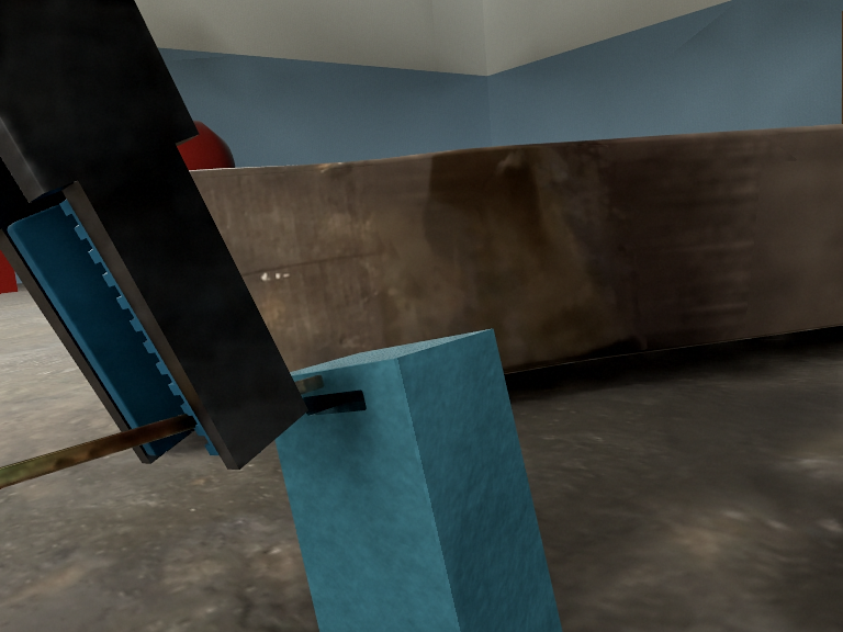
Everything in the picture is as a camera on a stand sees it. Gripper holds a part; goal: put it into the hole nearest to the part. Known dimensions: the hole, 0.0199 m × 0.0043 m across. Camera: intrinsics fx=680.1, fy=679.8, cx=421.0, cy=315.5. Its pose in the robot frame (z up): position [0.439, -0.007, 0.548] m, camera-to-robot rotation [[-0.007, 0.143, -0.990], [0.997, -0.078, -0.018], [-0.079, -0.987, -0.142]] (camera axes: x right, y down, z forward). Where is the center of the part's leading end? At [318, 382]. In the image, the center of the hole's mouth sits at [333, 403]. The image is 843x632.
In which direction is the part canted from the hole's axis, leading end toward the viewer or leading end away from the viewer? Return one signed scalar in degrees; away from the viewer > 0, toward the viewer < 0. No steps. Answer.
-1
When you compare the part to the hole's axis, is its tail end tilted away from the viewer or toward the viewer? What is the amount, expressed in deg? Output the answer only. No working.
away, 1°
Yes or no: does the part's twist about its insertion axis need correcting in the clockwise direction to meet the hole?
Yes
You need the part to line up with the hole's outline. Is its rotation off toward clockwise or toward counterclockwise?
It's off toward counterclockwise.
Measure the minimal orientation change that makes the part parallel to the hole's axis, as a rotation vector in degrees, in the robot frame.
[0, 0, 1]
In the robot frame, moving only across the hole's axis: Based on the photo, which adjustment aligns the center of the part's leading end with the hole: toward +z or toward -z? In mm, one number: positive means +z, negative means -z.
-5.2
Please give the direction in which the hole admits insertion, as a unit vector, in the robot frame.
[-0.77, 0.64, 0.00]
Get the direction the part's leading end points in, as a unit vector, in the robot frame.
[-0.76, 0.66, 0.00]
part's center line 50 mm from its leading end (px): [73, 456]
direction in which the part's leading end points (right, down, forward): [0.66, -0.16, 0.74]
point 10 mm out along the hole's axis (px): [296, 416]
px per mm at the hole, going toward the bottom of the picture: 4.7
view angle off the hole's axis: 51°
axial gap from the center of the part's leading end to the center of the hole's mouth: 2.6 mm
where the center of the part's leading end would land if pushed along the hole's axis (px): [327, 379]
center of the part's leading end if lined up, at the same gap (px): [324, 406]
